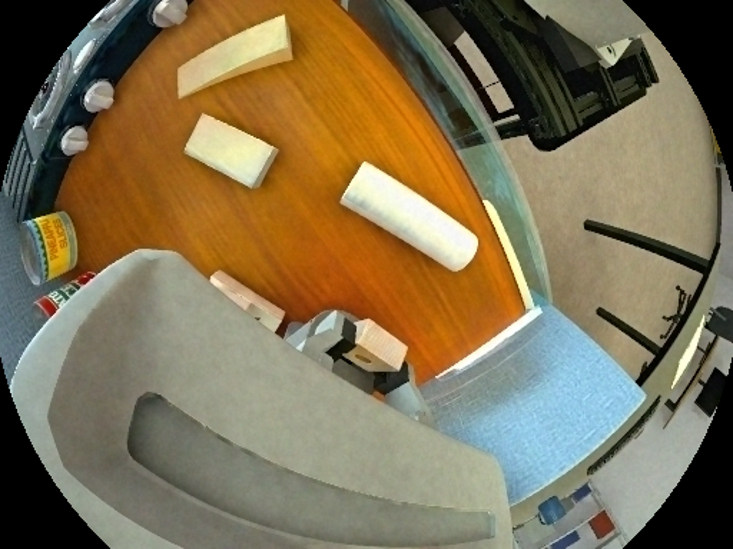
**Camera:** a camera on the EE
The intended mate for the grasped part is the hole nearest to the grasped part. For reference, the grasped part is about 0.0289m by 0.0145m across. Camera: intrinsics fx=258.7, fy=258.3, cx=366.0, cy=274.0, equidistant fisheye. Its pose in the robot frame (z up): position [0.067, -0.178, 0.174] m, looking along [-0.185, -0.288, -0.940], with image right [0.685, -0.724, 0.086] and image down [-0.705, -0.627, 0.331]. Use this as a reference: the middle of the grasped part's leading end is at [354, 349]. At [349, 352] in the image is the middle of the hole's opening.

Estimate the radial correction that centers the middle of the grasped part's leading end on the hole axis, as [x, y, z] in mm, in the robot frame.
[0.6, -1.5, -1.4]
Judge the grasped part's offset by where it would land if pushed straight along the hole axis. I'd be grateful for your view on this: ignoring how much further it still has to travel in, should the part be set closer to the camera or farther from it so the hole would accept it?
farther
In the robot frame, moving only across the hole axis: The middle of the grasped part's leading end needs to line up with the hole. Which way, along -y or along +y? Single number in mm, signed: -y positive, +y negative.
1.5
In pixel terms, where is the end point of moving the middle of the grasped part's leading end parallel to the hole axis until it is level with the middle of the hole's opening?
[346, 353]
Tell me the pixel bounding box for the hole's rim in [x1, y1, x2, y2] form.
[326, 329, 369, 374]
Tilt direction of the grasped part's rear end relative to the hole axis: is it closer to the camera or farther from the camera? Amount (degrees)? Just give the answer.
17° closer
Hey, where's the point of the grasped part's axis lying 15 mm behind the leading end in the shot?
[368, 347]
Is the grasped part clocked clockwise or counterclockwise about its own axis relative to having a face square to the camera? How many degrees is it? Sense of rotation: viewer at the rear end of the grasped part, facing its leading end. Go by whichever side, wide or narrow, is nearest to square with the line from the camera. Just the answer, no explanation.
36° clockwise
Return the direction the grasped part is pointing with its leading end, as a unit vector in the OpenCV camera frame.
[-0.56, 0.29, 0.78]
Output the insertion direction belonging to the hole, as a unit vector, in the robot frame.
[-0.93, 0.00, -0.38]
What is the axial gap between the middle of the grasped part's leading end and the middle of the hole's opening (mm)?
6.9
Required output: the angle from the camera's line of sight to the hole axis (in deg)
45
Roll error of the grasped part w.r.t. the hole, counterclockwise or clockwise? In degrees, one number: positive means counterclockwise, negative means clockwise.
1
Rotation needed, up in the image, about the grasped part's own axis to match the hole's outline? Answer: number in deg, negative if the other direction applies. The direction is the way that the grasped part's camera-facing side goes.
1
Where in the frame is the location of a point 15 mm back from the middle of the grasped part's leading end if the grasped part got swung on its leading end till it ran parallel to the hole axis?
[371, 339]
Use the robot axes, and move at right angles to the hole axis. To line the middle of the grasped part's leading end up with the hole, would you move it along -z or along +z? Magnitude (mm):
1.4 mm -z
